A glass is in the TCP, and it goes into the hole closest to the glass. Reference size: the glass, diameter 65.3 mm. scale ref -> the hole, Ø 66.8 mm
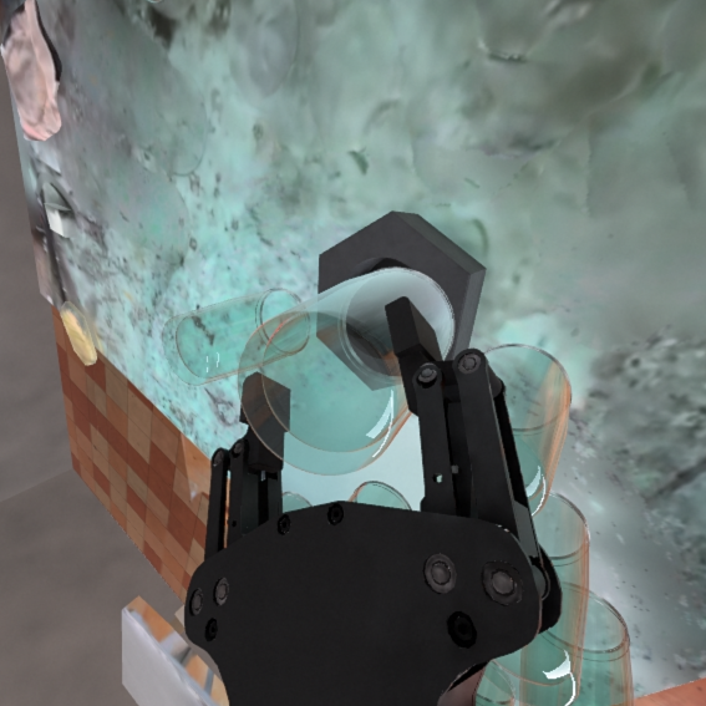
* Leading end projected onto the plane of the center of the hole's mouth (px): [411, 317]
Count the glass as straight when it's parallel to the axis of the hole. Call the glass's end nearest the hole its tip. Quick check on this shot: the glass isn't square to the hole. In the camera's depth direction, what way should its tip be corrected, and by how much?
Toward the camera, 11°
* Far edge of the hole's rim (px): [342, 328]
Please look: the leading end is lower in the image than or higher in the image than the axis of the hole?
Lower
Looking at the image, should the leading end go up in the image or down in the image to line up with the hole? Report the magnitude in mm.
Up, 12 mm
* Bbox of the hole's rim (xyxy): [337, 257, 430, 359]
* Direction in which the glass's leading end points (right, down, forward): [0.37, -0.31, 0.87]
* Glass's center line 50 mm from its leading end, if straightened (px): [350, 349]
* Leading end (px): [395, 326]
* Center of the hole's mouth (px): [380, 310]
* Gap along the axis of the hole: 25 mm
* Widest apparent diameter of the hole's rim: 103 px
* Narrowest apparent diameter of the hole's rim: 91 px
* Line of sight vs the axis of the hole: 28 degrees
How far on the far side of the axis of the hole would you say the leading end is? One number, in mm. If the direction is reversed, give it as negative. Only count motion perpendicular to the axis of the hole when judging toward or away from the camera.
-18
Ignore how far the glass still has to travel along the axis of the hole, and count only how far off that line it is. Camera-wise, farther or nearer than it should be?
Nearer
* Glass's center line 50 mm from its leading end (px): [369, 348]
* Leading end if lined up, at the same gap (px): [362, 317]
